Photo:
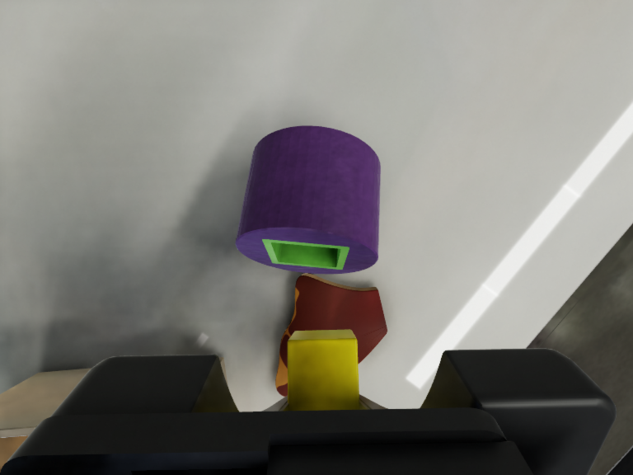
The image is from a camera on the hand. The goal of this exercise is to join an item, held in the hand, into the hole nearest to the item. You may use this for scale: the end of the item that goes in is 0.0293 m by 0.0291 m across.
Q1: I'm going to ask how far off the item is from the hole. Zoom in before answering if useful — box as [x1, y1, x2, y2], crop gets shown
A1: [180, 180, 440, 440]
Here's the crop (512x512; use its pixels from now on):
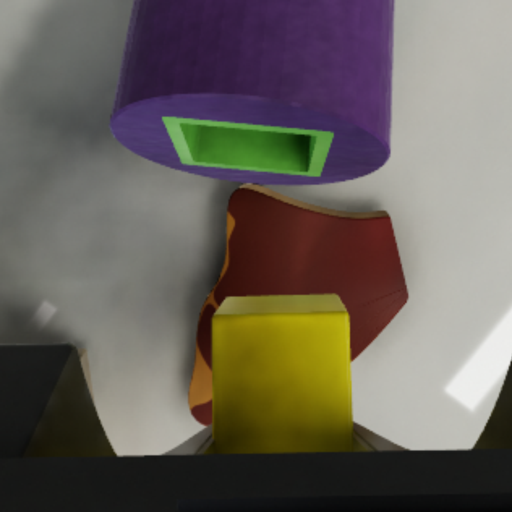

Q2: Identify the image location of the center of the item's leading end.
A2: (280, 303)

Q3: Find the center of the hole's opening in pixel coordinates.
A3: (249, 149)

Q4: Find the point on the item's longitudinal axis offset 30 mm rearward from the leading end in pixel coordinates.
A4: (285, 441)

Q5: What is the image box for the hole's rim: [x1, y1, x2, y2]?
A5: [178, 122, 317, 172]

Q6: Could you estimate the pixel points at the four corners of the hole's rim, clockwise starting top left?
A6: (178, 122), (317, 135), (308, 172), (193, 161)

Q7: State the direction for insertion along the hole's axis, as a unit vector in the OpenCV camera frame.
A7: [0.09, -0.93, 0.35]

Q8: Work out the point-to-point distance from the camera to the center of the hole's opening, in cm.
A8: 15.0 cm

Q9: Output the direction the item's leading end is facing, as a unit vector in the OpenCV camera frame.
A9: [-0.03, -0.99, 0.16]

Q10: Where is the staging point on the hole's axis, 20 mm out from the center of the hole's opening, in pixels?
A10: (240, 233)

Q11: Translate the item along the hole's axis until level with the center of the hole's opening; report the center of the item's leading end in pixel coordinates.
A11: (292, 163)

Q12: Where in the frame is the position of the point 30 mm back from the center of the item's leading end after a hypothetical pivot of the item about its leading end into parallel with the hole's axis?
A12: (268, 447)

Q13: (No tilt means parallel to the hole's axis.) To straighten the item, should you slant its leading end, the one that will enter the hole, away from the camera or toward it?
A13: away

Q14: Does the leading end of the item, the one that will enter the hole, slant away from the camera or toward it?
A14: toward

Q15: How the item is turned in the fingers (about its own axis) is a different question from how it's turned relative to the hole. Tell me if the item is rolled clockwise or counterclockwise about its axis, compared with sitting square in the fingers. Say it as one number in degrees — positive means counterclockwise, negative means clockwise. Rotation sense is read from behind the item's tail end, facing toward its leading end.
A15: +2

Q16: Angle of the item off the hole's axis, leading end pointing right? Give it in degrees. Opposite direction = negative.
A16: -7

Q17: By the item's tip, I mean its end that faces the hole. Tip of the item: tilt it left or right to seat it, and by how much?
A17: Right by 7°

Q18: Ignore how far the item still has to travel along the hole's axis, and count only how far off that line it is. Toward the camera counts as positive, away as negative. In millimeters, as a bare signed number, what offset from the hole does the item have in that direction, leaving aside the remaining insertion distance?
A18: -8
